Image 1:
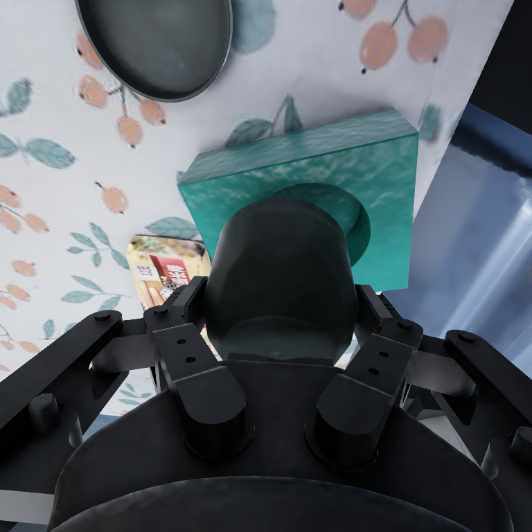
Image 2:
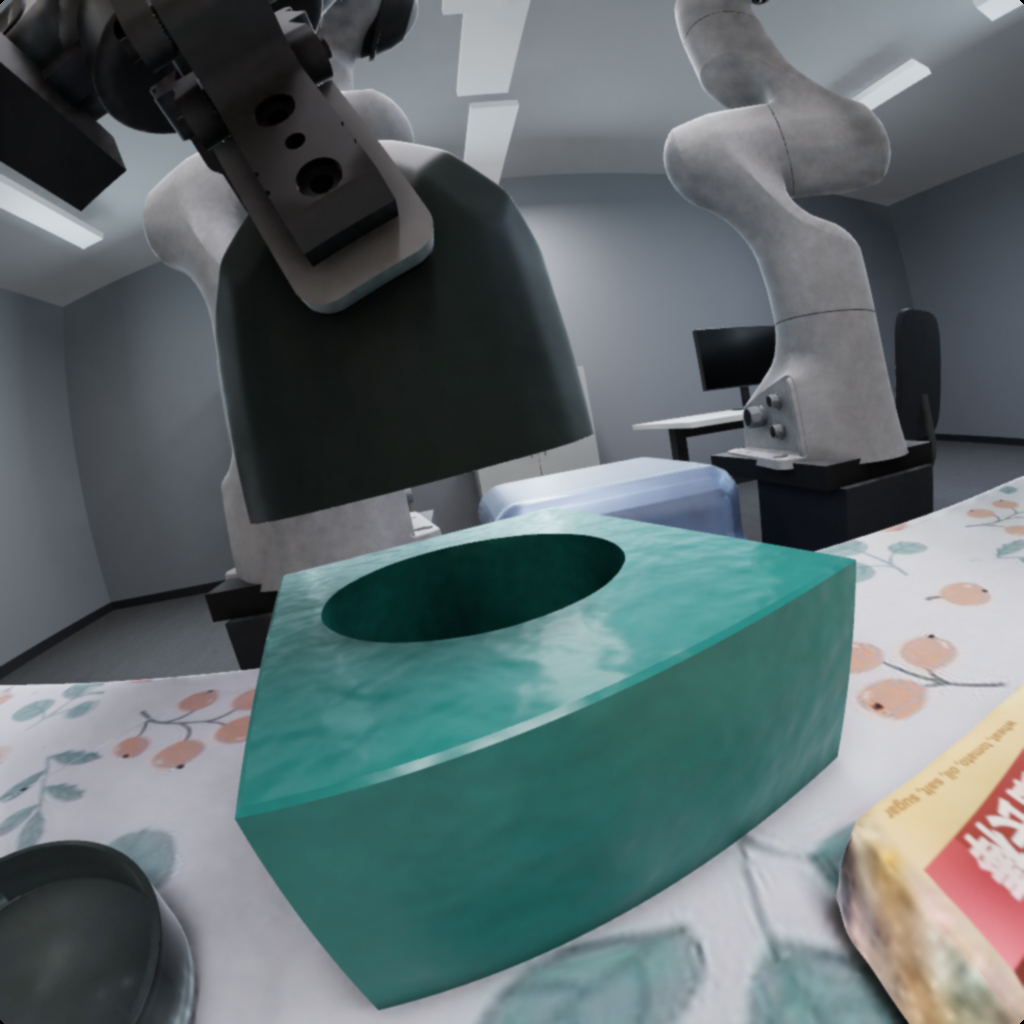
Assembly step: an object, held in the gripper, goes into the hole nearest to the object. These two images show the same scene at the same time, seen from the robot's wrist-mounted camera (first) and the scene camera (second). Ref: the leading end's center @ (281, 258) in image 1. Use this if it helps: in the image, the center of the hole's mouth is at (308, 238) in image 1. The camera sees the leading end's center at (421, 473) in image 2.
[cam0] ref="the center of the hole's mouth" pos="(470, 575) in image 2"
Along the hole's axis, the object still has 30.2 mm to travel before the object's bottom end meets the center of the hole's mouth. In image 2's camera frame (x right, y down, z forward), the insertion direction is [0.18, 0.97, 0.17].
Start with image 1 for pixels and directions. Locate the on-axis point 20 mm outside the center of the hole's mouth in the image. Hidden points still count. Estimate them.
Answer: (309, 257)

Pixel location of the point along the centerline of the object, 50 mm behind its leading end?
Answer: (279, 322)

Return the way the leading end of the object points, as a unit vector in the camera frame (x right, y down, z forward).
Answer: [0.06, -0.61, 0.79]

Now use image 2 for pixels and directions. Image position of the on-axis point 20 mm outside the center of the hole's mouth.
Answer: (455, 502)

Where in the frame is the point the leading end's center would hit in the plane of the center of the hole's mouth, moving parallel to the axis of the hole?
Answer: (448, 601)

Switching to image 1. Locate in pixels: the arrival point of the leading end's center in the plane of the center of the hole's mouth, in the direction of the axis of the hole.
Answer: (282, 229)

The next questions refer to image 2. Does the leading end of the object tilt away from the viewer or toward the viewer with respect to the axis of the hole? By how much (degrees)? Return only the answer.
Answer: Toward, 0.6°

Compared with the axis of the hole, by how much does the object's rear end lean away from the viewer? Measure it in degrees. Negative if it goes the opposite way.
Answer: +0.6

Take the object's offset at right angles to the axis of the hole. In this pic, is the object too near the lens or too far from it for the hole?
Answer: Too near

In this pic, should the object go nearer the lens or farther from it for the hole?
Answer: Farther

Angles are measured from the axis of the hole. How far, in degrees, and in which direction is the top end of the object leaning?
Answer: 3.1° to the left

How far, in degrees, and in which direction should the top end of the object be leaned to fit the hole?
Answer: 3.1° to the right
